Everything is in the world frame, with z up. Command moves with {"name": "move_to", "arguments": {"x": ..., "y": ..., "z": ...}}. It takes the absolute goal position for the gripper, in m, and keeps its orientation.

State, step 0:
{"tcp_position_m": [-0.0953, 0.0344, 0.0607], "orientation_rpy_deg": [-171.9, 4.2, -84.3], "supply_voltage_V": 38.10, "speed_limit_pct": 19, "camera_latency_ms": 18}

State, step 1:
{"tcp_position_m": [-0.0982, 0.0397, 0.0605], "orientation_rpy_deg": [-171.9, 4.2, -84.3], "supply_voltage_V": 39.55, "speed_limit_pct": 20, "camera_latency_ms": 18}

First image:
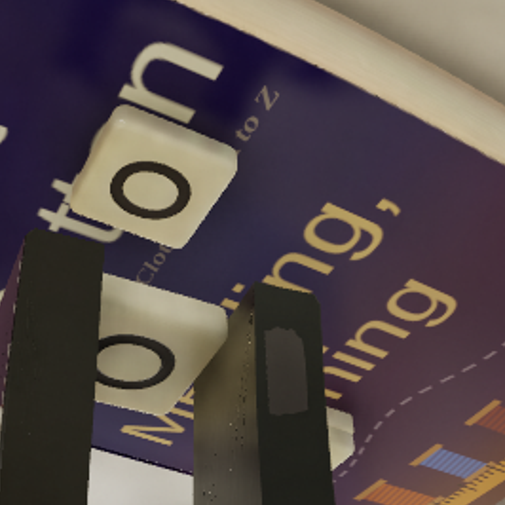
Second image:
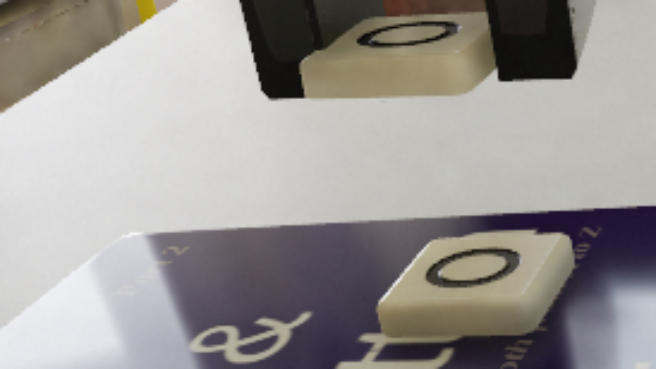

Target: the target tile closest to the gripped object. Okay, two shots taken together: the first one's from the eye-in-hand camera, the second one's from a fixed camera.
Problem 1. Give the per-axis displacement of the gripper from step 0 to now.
[-0.0029, 0.0053, -0.0002]
